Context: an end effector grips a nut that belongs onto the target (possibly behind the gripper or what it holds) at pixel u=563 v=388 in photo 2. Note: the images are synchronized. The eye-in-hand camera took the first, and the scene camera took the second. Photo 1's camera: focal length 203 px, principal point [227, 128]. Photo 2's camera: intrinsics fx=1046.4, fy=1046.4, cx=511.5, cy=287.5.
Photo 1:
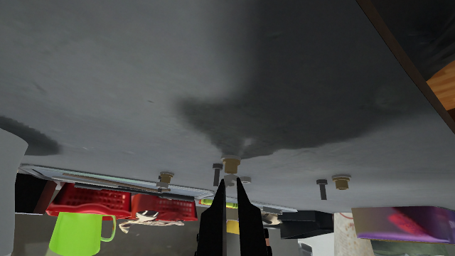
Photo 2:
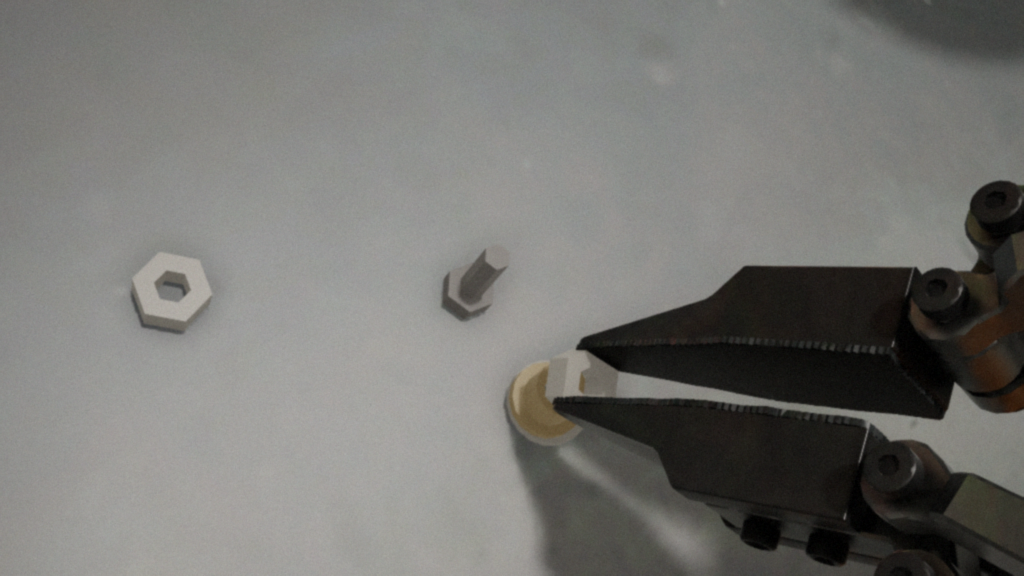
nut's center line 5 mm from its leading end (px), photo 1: [231, 184]
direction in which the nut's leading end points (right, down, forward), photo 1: [-0.03, -0.69, 0.72]
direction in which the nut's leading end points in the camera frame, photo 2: [-0.58, 0.07, 0.81]
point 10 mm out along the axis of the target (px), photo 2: [585, 372]
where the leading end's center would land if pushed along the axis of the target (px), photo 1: [231, 172]
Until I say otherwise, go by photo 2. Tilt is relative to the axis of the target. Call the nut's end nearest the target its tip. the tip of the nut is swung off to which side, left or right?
left
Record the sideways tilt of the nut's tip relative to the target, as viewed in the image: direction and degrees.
Left, 16°
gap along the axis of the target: 5 mm
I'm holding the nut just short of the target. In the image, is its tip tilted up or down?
Up
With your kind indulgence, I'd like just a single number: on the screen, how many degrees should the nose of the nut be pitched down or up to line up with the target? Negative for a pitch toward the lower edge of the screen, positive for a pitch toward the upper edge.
-13°
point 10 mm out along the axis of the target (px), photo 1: [229, 185]
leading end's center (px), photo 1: [230, 178]
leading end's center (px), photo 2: [573, 383]
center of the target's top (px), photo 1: [230, 172]
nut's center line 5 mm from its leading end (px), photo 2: [591, 383]
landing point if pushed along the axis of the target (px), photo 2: [562, 390]
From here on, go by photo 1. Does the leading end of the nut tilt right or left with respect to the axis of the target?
left
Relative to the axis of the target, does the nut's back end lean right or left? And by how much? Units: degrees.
5° right
